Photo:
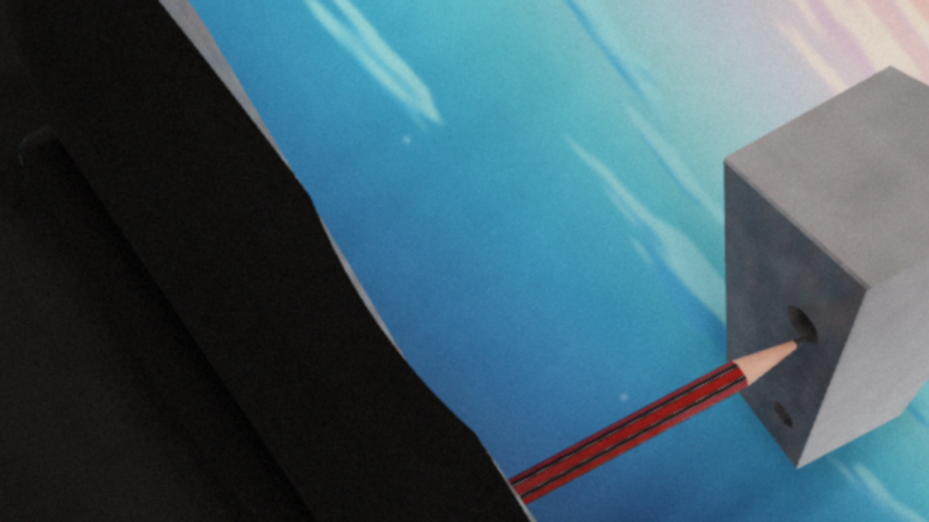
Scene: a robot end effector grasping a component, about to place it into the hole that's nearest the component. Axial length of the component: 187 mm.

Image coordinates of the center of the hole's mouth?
[802, 324]
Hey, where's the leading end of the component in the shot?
[809, 336]
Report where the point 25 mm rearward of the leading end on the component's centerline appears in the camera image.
[716, 385]
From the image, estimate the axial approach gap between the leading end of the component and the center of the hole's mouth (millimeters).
1.1 mm
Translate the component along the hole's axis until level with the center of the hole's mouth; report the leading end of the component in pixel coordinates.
[813, 333]
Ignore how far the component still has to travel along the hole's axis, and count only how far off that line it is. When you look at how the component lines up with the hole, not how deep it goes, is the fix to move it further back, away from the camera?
Yes
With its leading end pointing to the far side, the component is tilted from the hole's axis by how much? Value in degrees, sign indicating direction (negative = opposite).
1
